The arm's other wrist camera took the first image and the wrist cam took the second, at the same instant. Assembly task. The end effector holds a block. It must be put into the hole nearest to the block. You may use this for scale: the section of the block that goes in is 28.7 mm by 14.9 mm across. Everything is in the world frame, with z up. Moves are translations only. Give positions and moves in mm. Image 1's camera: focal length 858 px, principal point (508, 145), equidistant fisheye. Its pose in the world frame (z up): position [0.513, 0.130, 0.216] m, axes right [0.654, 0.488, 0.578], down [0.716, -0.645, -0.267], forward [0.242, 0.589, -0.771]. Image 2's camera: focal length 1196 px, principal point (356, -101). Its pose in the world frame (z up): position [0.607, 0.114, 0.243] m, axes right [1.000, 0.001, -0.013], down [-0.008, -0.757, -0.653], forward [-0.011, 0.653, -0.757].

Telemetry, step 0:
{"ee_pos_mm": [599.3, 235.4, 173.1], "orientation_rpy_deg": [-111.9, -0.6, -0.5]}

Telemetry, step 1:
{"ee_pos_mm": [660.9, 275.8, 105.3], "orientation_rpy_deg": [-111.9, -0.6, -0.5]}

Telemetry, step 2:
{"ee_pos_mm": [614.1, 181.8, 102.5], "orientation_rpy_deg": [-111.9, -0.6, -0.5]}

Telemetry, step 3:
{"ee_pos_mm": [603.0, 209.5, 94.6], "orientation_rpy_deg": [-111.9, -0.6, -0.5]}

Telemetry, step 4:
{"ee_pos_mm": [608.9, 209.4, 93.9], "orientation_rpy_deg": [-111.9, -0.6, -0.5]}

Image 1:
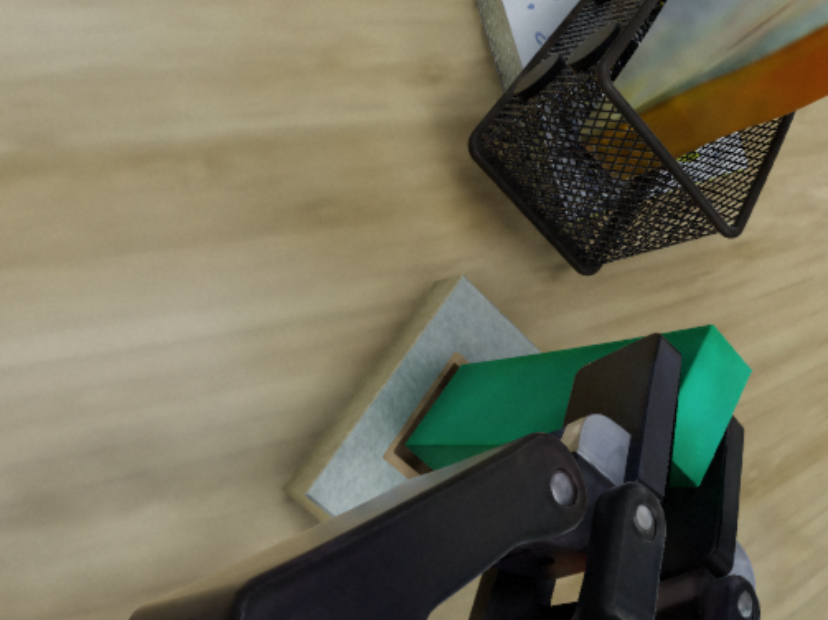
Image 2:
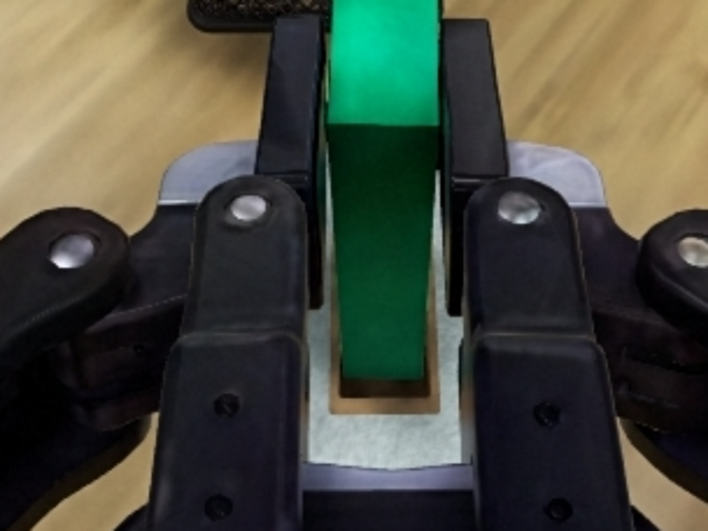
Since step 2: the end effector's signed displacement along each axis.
[-5.2, 27.6, -8.6]
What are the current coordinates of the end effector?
[608.9, 209.4, 93.9]
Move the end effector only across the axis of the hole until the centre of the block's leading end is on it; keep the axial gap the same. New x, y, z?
[608.8, 207.7, 93.9]
